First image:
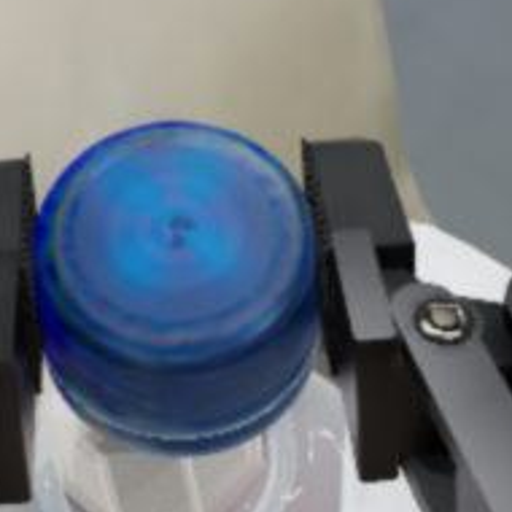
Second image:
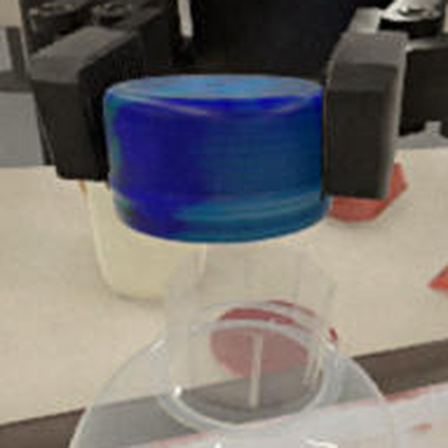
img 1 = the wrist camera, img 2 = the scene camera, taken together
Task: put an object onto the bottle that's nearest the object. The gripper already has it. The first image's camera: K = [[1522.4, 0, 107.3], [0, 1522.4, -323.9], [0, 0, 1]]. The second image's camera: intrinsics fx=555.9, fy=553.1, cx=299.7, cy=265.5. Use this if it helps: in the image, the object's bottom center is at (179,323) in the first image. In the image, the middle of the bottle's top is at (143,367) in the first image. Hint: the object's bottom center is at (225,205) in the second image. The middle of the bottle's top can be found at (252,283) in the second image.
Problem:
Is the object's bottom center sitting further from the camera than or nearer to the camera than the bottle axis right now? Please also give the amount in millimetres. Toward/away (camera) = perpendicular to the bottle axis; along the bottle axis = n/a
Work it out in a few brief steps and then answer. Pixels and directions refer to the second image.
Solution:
The second image: bottom at (225,205), bottle at (252,283)
The first image: bottom at (179,323), bottle at (143,367)
Let g be the gap along the axis, d the offset away from the second image's camera, and s the offset to the right in the second image
s ≈ -4.5 mm
In the second image it looks 11.4 mm out along the axis: 0.83 g + 0.56 d + 0.02 s = 11.4
In the first image it looks 3.3 mm out along the axis: 0.62 g - 0.78 d - 0.09 s = 3.3
Solving: g = 10.6 mm, d = 4.7 mm
Answer: 4.7 mm further

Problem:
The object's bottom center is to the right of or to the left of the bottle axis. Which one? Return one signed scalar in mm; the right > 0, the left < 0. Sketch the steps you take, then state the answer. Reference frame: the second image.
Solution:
Bottom at (225,205), bottle at (252,283)
Gap along the axis ≈ 10.6 mm
Pushed straight on, it lands at (224,265)
Its miss has a component of 29.4 px to the left
Scale that way ≈ 6.49 px/mm
Offset = 29.4 / 6.49 = 4.5 mm
Answer: -4.5

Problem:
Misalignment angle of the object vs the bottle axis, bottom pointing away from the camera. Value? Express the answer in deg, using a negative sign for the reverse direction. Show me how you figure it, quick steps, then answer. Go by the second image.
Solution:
Bottom at (225,205)
10 mm back along its center line: (222,137)
If it were straight, that would be at (227,140)
The difference has a component of 3.4 px further from the camera
At about 2.48 px/mm, that's 3.4 / 2.48 = 1.4 mm
Its top leans asin(1.4 / 10) = 8° that way, so its bottom points nearer to the camera
Answer: -8

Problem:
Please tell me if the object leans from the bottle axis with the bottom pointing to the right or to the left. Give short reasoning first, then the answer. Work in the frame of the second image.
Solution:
Bottom at (225,205)
10 mm back along its center line: (222,137)
If it were straight, that would be at (227,140)
The difference has a component of 5.4 px to the left
At about 7.24 px/mm, that's 5.4 / 7.24 = 0.7 mm
Its top leans asin(0.7 / 10) = 4° that way, so its bottom points to the right
Answer: Right
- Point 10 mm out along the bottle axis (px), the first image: (130,309)
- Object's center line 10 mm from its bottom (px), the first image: (176,269)
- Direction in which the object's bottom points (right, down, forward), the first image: [0.06, 0.83, 0.56]
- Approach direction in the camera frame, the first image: [0.17, 0.87, 0.46]
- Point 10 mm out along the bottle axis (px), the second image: (256,225)
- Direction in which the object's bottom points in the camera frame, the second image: [-0.01, 0.91, 0.42]
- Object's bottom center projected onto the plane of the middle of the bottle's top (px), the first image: (192,385)
